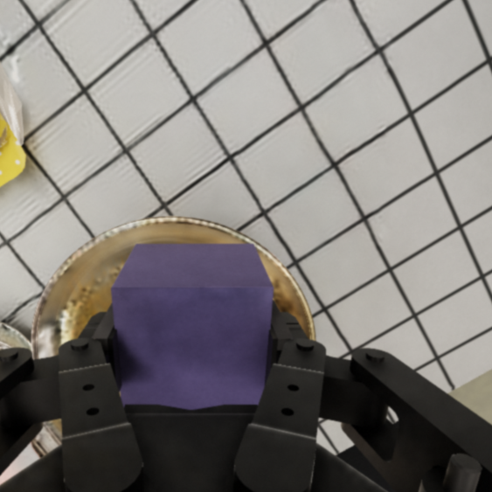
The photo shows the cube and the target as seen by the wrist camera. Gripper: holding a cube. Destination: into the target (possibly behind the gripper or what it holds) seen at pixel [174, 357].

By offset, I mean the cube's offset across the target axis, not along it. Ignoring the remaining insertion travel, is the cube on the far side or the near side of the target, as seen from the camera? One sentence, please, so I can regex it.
It is on the near side.

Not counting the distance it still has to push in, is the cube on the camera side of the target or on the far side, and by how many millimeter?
On the camera side, 35.5 mm.

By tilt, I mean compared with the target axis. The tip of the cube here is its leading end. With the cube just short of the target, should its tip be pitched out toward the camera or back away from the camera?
Back away from the camera

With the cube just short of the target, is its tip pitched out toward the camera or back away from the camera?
Out toward the camera

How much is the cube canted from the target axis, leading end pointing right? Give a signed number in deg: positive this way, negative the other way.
-1
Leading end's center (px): [194, 297]
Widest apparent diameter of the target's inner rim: 269 px
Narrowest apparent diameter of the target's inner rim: 237 px
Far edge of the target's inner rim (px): [163, 465]
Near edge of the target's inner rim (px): [189, 223]
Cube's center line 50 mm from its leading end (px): [192, 355]
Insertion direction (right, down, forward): [0.01, -0.32, 0.95]
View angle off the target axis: 28°
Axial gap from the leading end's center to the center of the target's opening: 7.0 mm
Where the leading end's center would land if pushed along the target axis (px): [194, 292]
